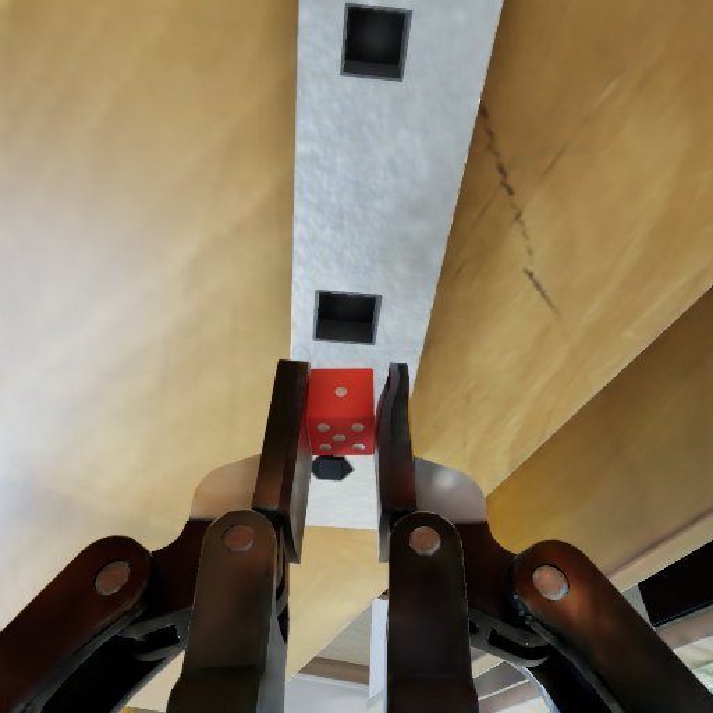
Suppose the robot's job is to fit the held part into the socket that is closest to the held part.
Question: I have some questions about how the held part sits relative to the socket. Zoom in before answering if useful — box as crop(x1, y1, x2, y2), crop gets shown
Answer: crop(240, 240, 450, 450)
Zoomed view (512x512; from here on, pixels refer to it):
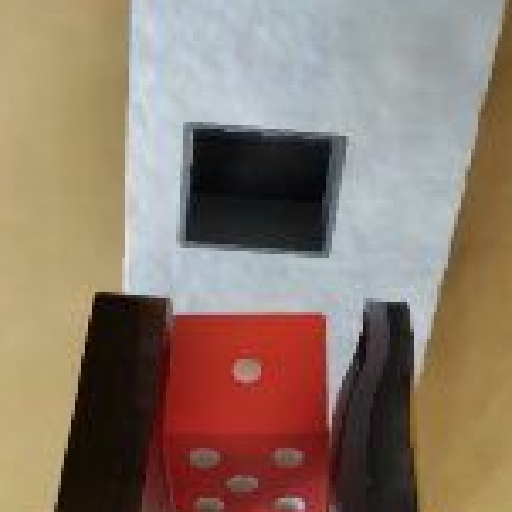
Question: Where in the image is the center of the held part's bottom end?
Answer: [251, 360]
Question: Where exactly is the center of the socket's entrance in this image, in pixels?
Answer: [259, 192]
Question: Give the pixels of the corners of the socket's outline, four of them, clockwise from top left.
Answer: [191, 127], [340, 140], [323, 252], [184, 241]
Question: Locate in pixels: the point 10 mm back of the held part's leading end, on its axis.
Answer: [249, 445]
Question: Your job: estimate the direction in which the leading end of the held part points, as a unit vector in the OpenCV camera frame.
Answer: [0.01, -0.72, 0.69]
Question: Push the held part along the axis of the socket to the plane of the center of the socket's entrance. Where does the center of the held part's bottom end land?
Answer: [258, 215]
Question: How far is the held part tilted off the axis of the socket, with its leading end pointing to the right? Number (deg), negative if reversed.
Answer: -1
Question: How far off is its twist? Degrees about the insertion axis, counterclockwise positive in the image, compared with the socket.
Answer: +6
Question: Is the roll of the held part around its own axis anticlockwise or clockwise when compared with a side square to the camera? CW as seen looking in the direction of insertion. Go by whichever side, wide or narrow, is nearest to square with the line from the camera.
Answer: anticlockwise
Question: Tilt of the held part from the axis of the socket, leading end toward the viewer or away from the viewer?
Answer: toward
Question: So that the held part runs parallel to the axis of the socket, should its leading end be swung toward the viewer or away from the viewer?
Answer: away
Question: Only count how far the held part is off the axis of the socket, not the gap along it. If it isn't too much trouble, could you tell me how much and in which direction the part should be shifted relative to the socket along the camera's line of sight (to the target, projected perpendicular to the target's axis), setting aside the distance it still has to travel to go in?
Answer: 3.1 mm toward the camera
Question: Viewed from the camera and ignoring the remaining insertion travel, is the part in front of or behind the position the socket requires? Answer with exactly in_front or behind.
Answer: behind
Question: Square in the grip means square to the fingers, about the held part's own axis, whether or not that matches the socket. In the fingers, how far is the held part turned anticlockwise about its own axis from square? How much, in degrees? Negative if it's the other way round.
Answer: 0
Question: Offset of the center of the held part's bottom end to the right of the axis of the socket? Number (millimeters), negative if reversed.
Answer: 0.0
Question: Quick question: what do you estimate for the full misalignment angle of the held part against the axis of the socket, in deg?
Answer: 4°
